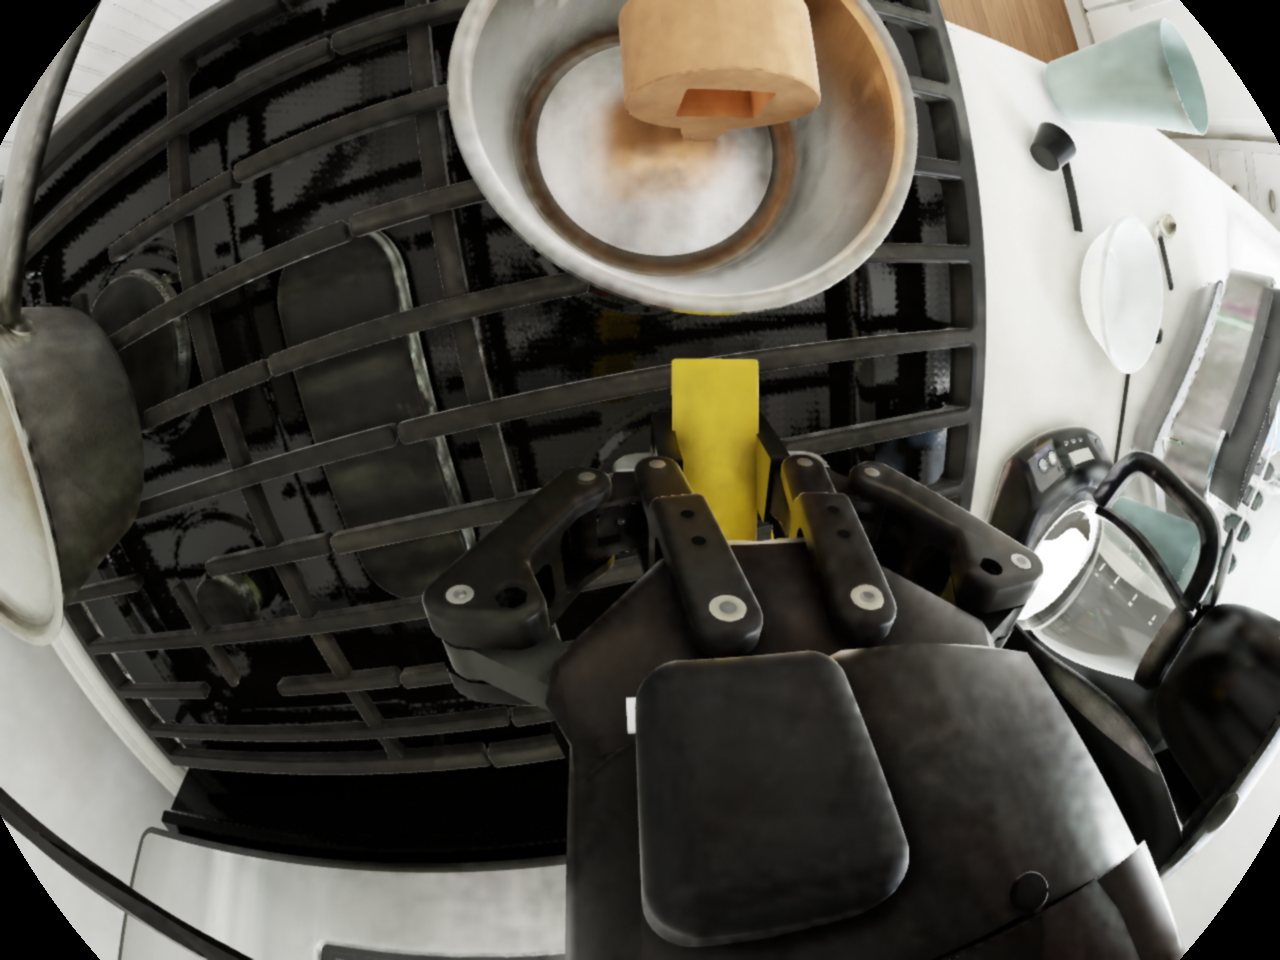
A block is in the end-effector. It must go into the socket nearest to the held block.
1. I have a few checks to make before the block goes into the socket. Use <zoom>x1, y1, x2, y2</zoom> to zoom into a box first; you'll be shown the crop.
<zoom>340, 0, 1020, 680</zoom>
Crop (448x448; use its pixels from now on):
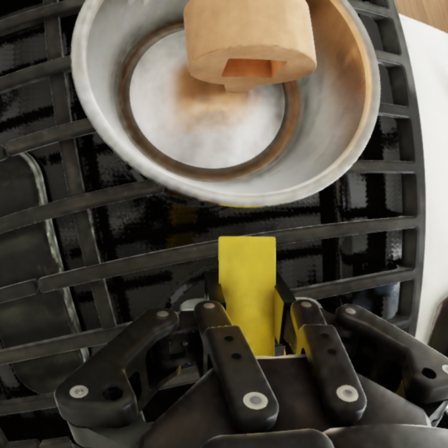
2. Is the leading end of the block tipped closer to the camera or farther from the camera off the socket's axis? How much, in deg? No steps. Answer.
Farther, 17°
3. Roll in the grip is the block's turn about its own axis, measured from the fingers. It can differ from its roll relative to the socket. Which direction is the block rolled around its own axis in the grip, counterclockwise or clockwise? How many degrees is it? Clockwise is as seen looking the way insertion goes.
Counterclockwise, 6°
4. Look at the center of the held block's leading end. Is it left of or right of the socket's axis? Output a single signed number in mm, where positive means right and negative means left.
-8.8
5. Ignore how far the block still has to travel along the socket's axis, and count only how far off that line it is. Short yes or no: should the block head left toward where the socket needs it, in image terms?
No
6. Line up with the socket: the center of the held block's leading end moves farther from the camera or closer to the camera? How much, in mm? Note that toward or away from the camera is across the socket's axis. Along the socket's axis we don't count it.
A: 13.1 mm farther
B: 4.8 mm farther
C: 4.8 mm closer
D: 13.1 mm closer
A
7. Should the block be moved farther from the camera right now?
Yes
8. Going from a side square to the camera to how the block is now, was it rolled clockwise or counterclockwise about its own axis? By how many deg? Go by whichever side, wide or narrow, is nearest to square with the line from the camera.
Clockwise, 4°
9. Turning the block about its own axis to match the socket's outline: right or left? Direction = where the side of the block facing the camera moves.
Right
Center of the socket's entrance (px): (252, 68)
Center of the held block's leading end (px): (245, 239)
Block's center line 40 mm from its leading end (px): (245, 317)
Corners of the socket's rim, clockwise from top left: (228, 58), (288, 61), (272, 77), (220, 76)
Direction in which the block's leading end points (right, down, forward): [-0.01, -0.99, -0.11]
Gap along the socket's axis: 93.7 mm
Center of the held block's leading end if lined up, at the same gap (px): (261, 235)
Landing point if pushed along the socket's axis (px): (234, 61)
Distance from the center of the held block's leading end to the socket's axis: 15.8 mm
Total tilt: 17°
